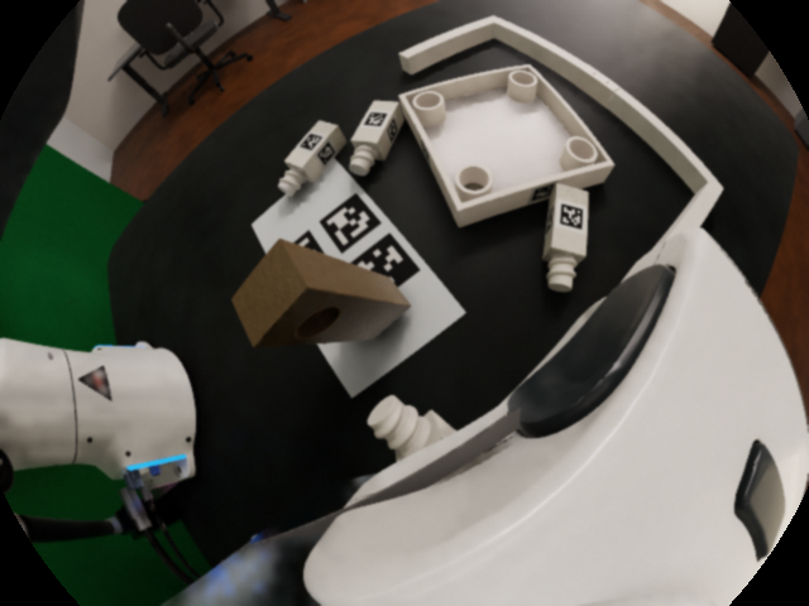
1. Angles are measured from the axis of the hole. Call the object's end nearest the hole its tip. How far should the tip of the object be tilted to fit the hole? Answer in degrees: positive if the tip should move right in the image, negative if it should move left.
+13°

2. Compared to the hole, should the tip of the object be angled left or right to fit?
Right.

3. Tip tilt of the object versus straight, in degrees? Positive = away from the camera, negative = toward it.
-22°

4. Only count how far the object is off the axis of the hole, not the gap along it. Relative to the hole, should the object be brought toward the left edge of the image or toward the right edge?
It should be brought toward the left edge.

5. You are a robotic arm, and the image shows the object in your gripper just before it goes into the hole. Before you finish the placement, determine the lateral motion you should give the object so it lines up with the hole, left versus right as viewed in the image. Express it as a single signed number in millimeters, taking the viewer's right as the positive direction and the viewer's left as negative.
-2 mm

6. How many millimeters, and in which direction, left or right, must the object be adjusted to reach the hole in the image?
2 mm, left
